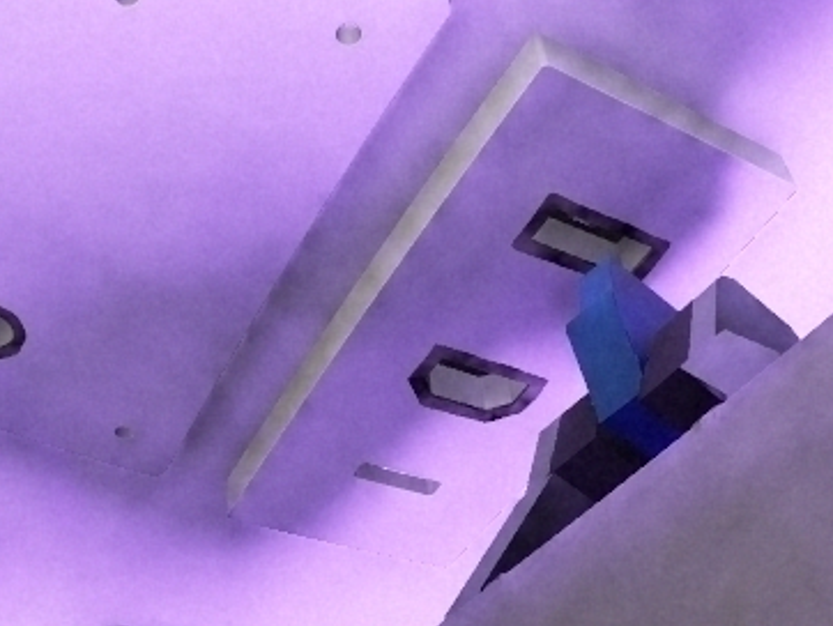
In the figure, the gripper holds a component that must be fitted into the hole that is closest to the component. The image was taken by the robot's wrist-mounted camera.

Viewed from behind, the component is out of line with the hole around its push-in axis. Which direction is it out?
Clockwise

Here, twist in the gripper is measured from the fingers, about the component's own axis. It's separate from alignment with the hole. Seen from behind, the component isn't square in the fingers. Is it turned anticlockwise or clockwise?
clockwise

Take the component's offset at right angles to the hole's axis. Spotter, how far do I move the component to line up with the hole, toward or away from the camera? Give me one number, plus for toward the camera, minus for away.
+2.4 mm

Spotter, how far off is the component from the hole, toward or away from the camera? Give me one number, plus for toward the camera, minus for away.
-2.4 mm

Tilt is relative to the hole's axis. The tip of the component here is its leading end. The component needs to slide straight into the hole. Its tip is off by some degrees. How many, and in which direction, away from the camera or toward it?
11 degrees, away from the camera.

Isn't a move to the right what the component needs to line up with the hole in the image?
No

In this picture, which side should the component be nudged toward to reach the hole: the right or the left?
It should be nudged toward the left.

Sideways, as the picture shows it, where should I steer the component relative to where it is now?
Further left

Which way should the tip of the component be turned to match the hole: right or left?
Left

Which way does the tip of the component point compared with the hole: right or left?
Right
